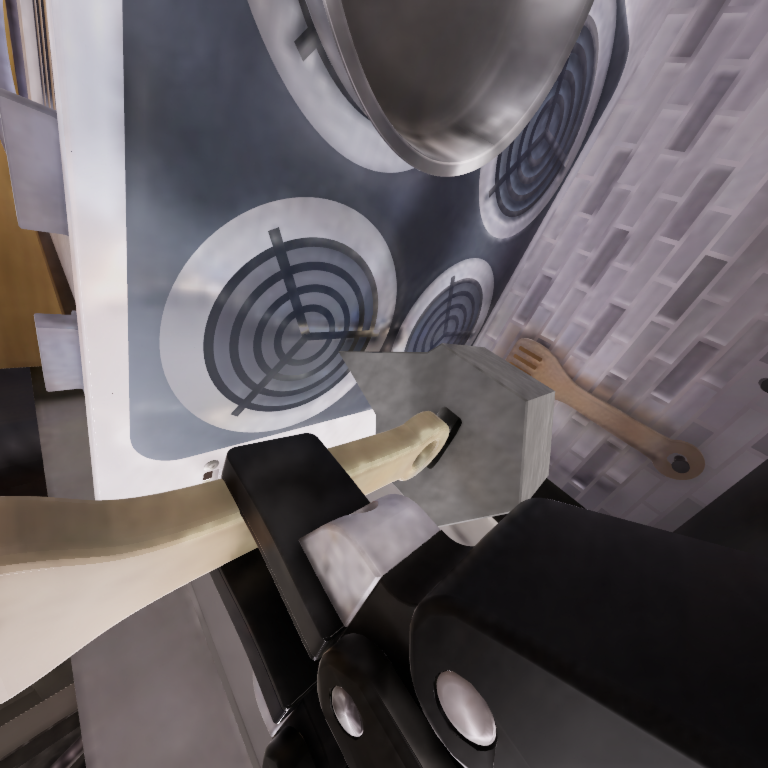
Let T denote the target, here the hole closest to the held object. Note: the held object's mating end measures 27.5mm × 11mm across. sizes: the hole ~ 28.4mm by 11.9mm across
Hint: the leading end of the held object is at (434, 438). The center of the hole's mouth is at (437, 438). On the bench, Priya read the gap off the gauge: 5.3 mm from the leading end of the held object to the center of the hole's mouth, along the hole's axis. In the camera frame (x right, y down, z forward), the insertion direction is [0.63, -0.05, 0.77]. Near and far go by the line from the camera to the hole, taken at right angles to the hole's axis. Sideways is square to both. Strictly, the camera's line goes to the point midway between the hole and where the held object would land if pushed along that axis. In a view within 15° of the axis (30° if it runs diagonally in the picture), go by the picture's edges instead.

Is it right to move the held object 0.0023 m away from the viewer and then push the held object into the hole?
Yes. It's already straight, so go ahead.
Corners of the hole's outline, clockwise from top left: (442, 404), (464, 421), (431, 471), (412, 453)
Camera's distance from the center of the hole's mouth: 13.8 cm
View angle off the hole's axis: 32°
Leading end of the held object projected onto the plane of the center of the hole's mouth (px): (441, 436)
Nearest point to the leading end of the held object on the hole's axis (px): (430, 440)
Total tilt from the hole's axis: 1°
